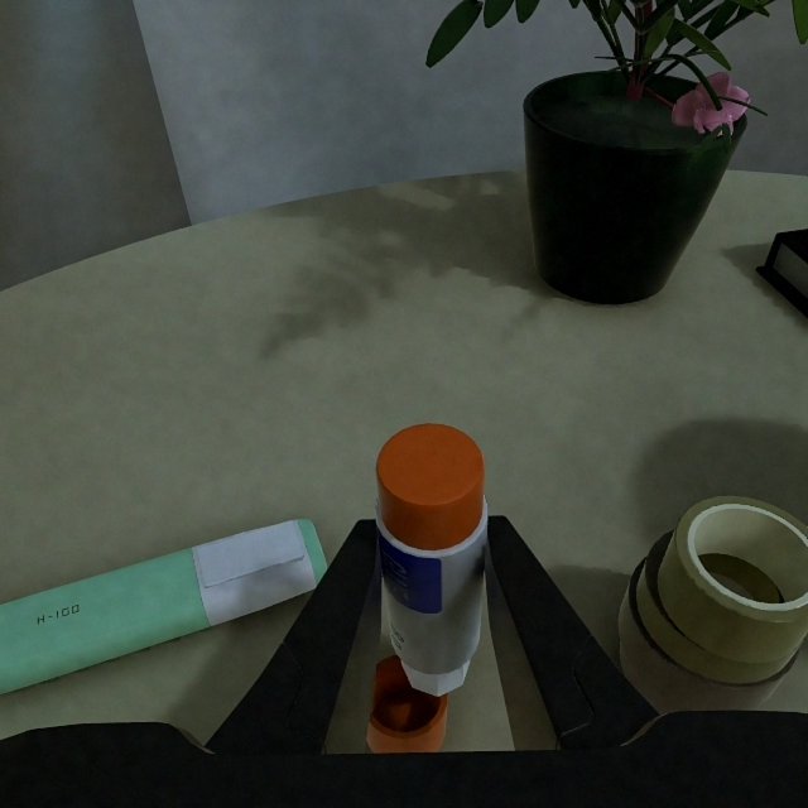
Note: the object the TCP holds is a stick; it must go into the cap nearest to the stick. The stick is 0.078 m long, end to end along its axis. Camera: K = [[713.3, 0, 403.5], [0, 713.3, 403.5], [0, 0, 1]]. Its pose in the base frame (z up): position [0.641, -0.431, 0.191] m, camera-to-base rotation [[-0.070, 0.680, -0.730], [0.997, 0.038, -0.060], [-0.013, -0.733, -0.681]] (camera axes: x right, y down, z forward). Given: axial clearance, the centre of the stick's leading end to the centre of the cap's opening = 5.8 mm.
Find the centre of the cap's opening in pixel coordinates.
[404, 694]
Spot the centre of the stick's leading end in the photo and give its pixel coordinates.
[435, 662]
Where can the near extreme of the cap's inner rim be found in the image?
[403, 732]
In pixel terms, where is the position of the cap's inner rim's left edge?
[366, 693]
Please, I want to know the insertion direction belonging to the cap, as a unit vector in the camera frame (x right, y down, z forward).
[0.01, 0.73, 0.68]
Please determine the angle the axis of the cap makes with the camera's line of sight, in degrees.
25
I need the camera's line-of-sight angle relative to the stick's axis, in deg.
24
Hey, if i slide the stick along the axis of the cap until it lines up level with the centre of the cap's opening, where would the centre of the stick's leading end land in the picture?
[435, 673]
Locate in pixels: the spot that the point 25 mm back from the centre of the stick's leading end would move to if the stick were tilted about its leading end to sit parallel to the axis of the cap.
[437, 607]
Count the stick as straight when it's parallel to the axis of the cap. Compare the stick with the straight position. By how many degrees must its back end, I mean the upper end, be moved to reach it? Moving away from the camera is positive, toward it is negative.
+3°
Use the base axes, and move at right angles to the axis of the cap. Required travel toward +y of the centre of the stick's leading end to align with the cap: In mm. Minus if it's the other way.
-7.5
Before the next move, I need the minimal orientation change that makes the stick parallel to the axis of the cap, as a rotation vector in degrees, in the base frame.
[-2, -3, 0]
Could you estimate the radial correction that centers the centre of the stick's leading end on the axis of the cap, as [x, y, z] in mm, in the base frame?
[5.9, -7.5, 0.0]
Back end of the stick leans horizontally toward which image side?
Left
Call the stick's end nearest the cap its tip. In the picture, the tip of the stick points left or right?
right
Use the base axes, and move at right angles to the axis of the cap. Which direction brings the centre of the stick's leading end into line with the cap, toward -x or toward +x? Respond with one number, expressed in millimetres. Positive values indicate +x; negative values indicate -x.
5.9
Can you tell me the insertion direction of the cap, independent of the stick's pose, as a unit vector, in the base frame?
[0.00, 0.00, -1.00]
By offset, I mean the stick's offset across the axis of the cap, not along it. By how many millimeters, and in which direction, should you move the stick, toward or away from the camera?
5.5 mm toward the camera
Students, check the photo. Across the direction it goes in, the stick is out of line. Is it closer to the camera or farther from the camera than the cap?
Farther
